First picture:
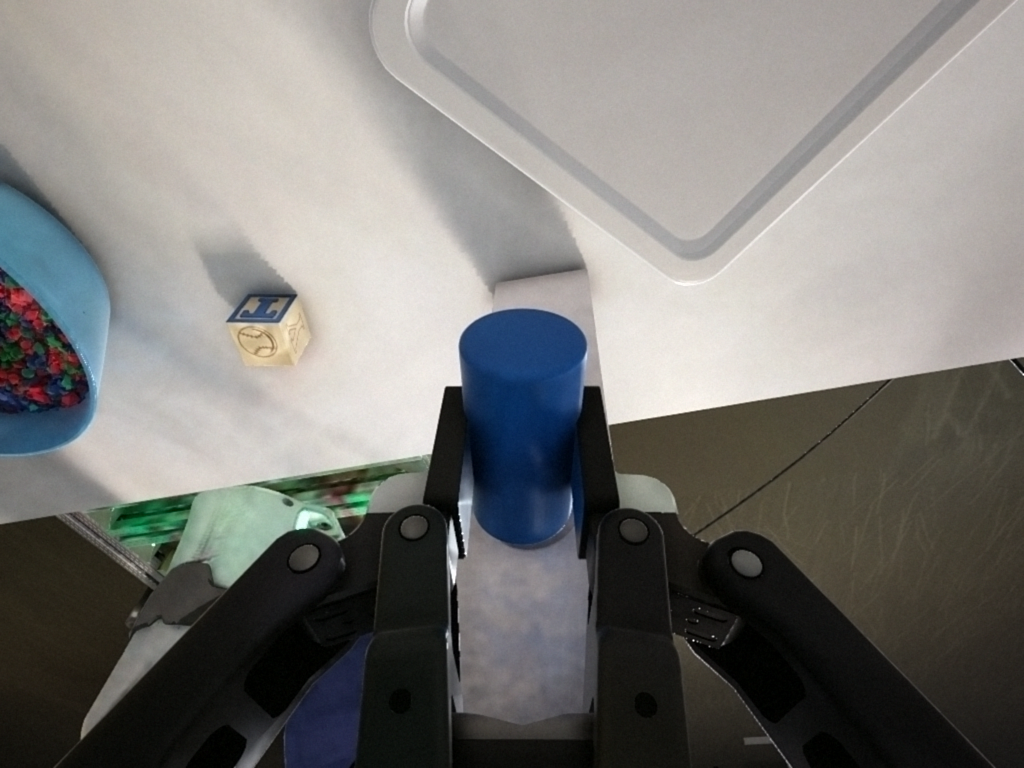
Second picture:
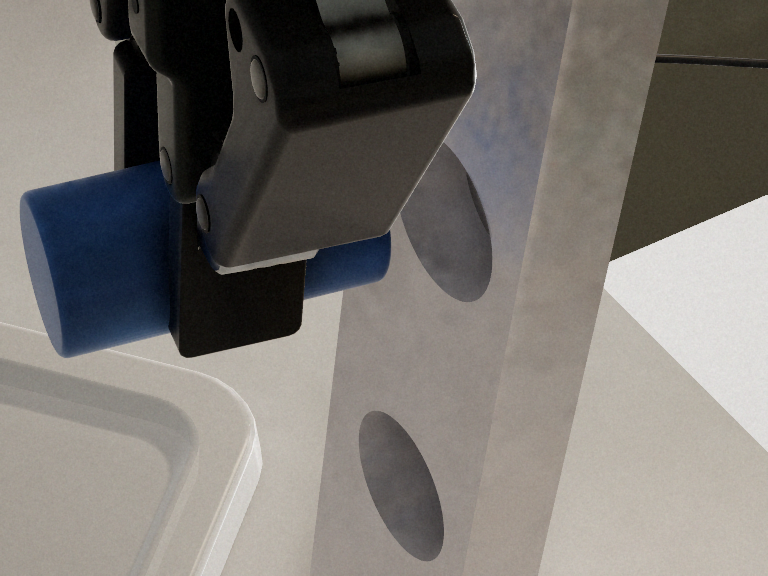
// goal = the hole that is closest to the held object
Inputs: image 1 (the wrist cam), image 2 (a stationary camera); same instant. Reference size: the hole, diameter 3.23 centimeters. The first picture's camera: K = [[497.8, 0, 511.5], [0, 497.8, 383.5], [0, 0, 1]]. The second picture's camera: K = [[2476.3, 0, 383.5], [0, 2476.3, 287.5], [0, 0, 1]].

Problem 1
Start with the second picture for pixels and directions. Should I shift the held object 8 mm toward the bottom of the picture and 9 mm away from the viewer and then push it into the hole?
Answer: Not yet. Tilt the held object's rear end 6.2° toward the bottom of the picture and 9.7° toward the viewer, pivoting on its leading end. Then make that move, and guide it straight in.
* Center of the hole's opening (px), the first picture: (532, 505)
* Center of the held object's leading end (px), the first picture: (521, 504)
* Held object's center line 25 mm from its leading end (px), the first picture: (522, 443)
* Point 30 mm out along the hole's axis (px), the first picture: (514, 445)
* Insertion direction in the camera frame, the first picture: [0.20, 0.74, 0.64]
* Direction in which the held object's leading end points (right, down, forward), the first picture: [0.01, 0.79, 0.61]
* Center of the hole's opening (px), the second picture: (442, 216)
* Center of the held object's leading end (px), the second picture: (364, 199)
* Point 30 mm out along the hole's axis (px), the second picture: (297, 269)
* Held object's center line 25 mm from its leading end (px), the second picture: (226, 232)
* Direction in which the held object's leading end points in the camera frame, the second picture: [0.94, -0.23, 0.26]
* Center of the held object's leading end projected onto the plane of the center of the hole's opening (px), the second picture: (449, 169)
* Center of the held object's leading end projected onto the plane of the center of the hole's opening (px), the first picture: (532, 536)
